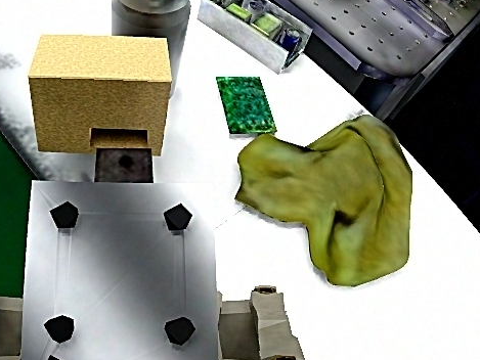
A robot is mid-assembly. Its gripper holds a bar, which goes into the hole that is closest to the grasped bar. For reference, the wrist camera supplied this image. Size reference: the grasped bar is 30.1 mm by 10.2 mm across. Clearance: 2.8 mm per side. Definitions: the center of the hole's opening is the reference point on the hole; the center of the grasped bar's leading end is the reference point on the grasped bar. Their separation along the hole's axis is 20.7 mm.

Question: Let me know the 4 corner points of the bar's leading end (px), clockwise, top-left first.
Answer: (96, 147), (151, 148), (150, 161), (97, 160)

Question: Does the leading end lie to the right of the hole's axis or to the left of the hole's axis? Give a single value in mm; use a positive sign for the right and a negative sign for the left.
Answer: 3.0

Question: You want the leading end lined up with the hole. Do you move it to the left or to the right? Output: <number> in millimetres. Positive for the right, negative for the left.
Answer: -3.0

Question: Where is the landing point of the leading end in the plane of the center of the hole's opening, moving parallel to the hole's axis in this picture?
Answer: (124, 128)

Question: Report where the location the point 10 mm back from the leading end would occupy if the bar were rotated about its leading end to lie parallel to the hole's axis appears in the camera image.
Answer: (123, 168)

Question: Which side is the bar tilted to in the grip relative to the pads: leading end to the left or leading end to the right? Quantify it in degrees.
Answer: 0°

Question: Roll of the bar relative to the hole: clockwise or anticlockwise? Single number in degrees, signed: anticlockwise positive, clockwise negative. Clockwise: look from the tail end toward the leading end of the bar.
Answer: 2

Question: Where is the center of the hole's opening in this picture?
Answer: (119, 138)

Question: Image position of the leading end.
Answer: (124, 154)

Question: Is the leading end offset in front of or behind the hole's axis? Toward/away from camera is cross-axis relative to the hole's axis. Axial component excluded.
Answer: In front

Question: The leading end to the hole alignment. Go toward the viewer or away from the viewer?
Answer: Away

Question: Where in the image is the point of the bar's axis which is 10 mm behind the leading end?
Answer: (123, 168)
